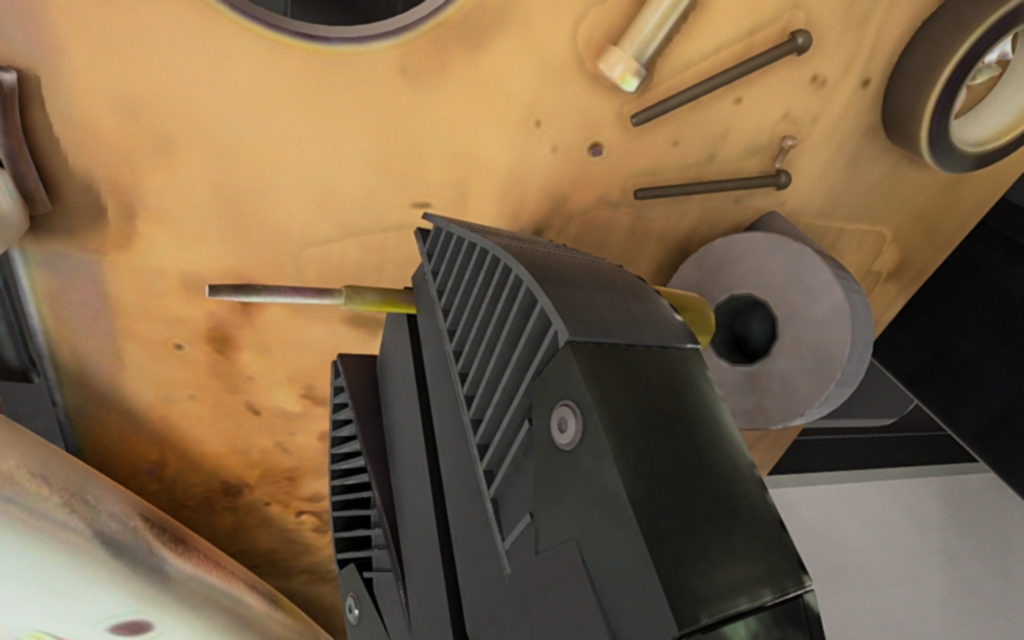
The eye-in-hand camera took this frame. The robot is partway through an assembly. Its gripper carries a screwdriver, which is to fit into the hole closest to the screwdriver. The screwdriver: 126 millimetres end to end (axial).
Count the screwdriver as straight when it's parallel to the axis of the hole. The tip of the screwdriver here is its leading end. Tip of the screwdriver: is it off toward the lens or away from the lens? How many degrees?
Toward the lens, 7°
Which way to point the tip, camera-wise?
Away from the camera.
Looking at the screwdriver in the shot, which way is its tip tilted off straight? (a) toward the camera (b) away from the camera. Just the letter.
a
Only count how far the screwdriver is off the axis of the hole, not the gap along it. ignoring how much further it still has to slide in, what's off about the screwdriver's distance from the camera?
it's too far
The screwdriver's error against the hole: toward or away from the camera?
Away
